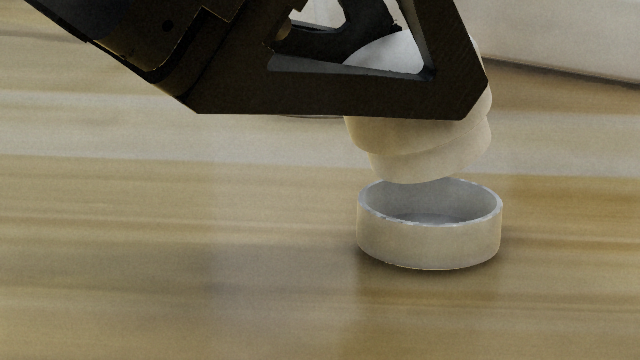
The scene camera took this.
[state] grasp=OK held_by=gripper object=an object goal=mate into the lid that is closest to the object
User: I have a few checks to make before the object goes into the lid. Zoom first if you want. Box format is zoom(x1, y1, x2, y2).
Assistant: zoom(310, 0, 580, 270)
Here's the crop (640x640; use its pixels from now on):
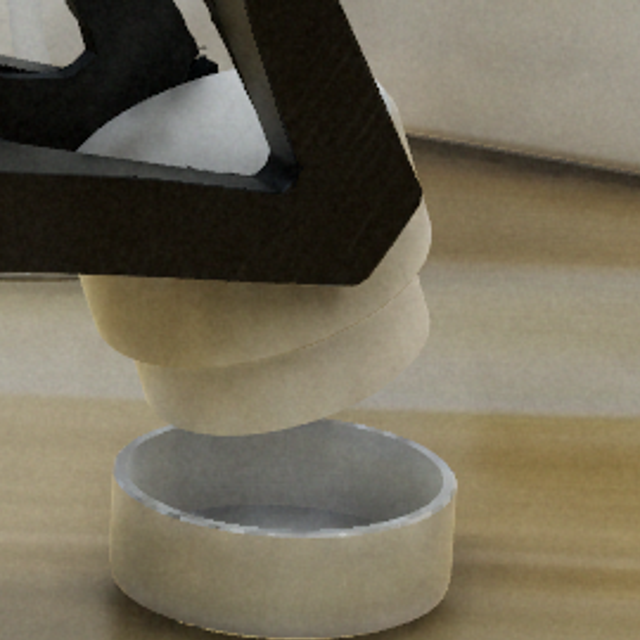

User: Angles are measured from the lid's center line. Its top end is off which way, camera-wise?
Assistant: Toward the camera.

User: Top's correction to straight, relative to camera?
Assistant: 10.4° away from the camera.

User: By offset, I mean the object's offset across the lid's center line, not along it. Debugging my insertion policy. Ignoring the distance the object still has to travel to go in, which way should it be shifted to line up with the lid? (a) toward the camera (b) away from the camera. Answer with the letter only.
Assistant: a

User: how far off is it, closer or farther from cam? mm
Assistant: farther, 5.9 mm

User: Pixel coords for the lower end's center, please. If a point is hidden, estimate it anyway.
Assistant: (286, 354)

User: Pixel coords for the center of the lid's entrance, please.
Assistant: (284, 472)

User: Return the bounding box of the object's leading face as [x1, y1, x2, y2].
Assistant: [145, 277, 429, 435]

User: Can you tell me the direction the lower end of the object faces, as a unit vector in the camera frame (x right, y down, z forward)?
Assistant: [0.28, 0.84, 0.47]

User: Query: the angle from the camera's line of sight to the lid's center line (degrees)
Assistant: 69.5 deg

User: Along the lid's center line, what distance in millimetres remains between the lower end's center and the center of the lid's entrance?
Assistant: 10.1 mm

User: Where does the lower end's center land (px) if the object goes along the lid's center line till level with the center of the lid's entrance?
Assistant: (281, 451)

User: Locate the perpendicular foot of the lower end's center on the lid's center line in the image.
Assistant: (289, 375)

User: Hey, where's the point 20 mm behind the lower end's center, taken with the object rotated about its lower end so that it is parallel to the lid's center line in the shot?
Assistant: (297, 159)
